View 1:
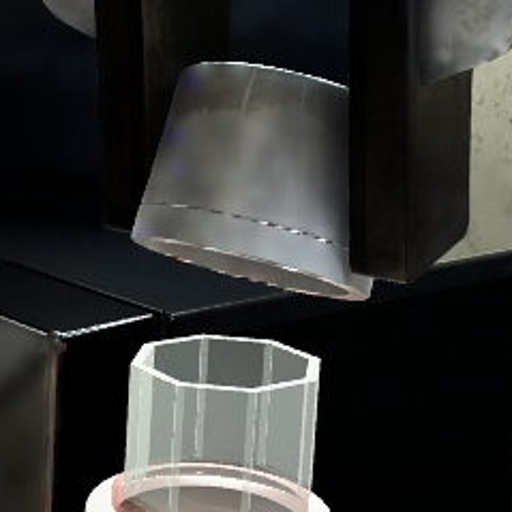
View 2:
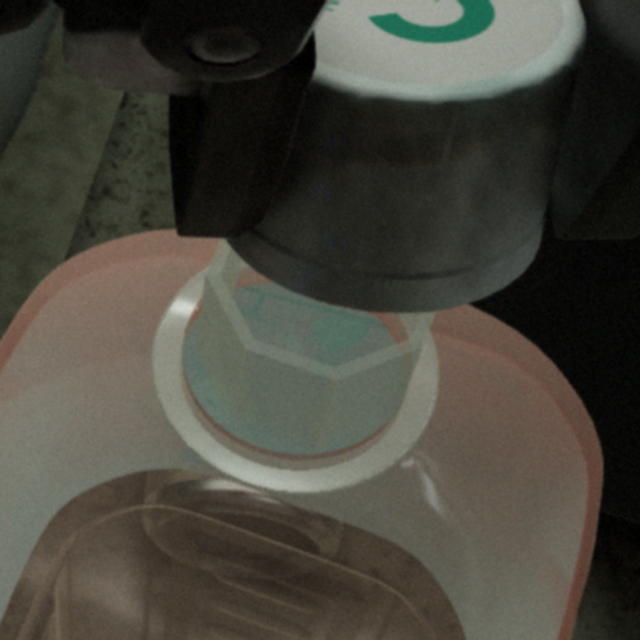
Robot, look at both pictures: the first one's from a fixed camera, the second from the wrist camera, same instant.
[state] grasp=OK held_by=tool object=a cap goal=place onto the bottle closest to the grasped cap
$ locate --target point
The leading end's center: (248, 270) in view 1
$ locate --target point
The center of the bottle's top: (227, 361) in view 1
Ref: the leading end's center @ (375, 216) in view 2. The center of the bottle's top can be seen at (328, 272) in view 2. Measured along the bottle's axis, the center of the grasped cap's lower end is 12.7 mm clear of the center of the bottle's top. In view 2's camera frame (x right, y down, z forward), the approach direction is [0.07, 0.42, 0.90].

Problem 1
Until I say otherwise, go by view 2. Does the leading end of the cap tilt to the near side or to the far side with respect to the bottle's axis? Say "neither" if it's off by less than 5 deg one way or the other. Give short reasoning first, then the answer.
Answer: Leading end at (375, 216)
20 mm back along its center line: (406, 35)
If it were straight, that would be at (411, 91)
The difference has a component of 64.0 px to the far side
At about 9.22 px/mm, that's 64.0 / 9.22 = 6.9 mm
Its tail end leans asin(6.9 / 20) = 20° that way, so its leading end points to the near side
So: Near side
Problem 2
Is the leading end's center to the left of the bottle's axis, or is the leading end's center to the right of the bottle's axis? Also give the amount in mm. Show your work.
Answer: Leading end at (375, 216), bottle at (328, 272)
Gap along the axis ≈ 12.7 mm
Pushed straight on, it lands at (356, 282)
Its miss has a component of 29.5 px right
Scale that way ≈ 9.76 px/mm
Offset = 29.5 / 9.76 = 3.0 mm
So: 3.0 mm right
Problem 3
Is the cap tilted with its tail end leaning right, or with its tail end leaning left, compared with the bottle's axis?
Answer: Left
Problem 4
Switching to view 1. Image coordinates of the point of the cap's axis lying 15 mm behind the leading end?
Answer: (277, 156)
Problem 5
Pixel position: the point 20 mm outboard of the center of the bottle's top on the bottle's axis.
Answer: (237, 209)
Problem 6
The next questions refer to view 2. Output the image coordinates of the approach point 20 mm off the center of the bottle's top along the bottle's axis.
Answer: (356, 164)
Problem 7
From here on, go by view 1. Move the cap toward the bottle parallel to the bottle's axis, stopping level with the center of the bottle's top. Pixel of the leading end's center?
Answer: (242, 367)
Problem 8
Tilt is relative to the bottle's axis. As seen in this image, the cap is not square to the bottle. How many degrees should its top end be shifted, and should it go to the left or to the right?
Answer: 11 degrees, to the left
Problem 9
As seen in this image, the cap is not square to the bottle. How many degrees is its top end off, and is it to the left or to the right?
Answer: 11 degrees, to the right
